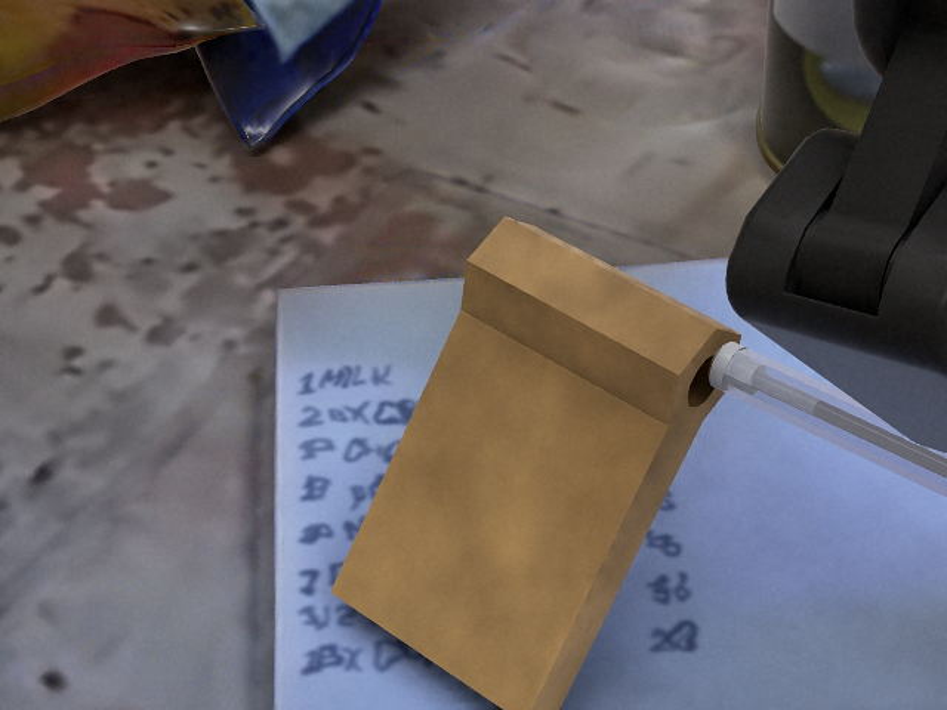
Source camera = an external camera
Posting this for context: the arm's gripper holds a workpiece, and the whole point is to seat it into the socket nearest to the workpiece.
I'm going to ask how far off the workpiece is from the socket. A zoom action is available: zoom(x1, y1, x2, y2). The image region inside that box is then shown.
zoom(640, 240, 910, 510)
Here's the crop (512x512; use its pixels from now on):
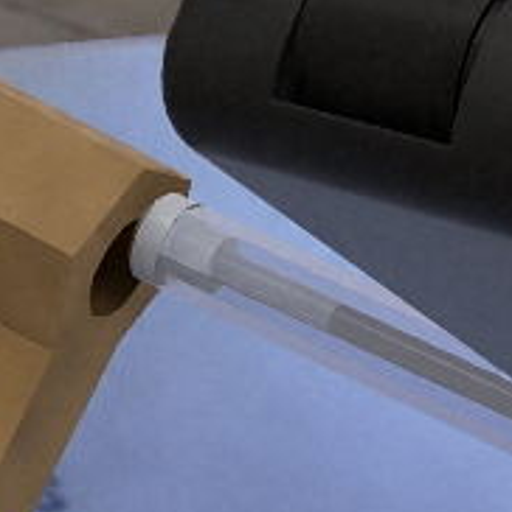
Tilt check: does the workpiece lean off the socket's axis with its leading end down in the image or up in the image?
down
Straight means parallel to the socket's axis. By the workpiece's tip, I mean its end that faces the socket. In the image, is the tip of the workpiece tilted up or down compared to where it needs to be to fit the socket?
down
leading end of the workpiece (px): (150, 232)
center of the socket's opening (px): (123, 267)
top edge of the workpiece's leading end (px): (170, 190)
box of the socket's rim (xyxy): [89, 216, 156, 317]
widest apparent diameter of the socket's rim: 114 px
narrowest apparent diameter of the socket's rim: 45 px
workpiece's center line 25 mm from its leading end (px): (411, 353)
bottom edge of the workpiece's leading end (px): (129, 274)
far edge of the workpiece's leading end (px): (166, 241)
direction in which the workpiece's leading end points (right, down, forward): [-0.78, -0.39, 0.50]
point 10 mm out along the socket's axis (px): (222, 320)
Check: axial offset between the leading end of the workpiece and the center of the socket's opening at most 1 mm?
yes
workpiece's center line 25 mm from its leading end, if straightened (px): (404, 367)
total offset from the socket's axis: 3.6 mm
